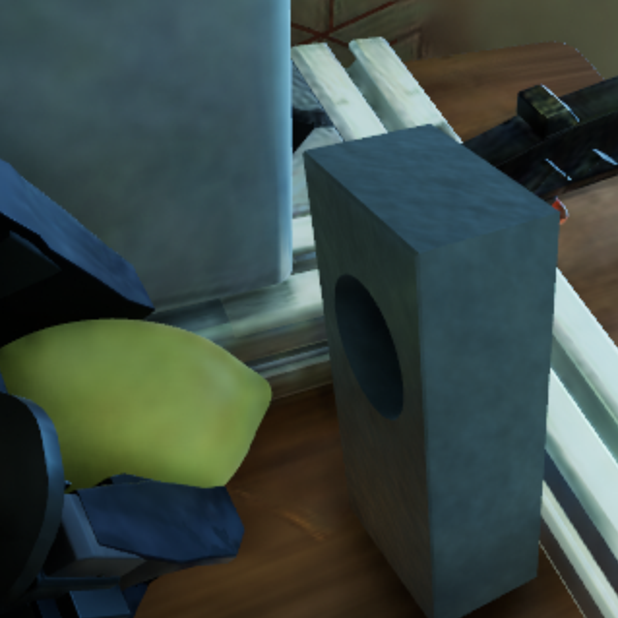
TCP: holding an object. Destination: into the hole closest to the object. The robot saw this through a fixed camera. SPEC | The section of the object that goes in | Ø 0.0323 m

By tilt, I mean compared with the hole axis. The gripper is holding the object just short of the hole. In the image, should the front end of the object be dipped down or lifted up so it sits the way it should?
up
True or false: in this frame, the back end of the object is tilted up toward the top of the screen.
True
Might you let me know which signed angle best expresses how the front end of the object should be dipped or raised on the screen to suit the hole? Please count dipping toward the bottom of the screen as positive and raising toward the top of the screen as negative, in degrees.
-5°
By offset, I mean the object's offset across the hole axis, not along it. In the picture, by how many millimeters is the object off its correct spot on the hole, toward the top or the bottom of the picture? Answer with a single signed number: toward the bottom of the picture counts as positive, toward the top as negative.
+1.5 mm
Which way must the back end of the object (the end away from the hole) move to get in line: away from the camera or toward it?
Away from the camera
